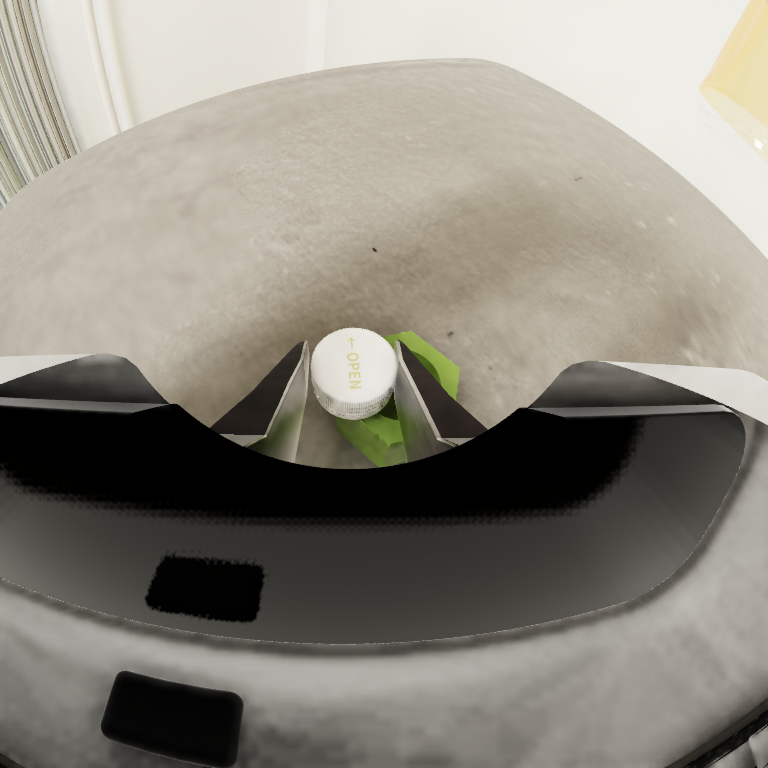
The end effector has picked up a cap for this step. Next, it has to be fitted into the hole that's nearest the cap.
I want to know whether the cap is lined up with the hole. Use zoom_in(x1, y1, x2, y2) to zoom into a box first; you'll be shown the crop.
zoom_in(180, 220, 460, 500)
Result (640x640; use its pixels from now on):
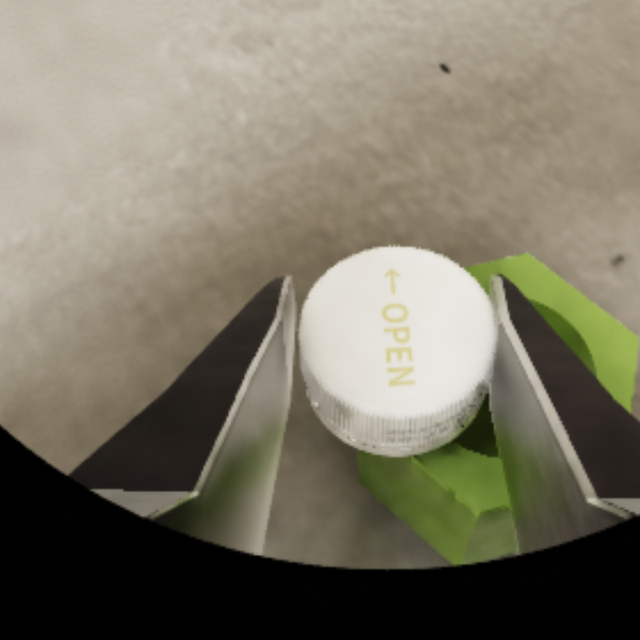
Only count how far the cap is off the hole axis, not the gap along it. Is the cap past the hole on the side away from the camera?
No
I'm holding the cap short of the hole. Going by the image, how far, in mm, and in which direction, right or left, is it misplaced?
18 mm, left
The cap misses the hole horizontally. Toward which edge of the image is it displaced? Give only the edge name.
left
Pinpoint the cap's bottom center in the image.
(396,371)
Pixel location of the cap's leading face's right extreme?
(486,389)
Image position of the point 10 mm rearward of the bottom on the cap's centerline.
(397,341)
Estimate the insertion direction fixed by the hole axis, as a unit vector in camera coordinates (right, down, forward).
[-0.11, 0.46, 0.88]
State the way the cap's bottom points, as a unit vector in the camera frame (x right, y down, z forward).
[-0.10, 0.45, 0.89]
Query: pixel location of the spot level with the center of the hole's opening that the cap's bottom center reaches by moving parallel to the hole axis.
(395,378)
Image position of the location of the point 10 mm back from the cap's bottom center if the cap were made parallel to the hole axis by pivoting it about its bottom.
(398,341)
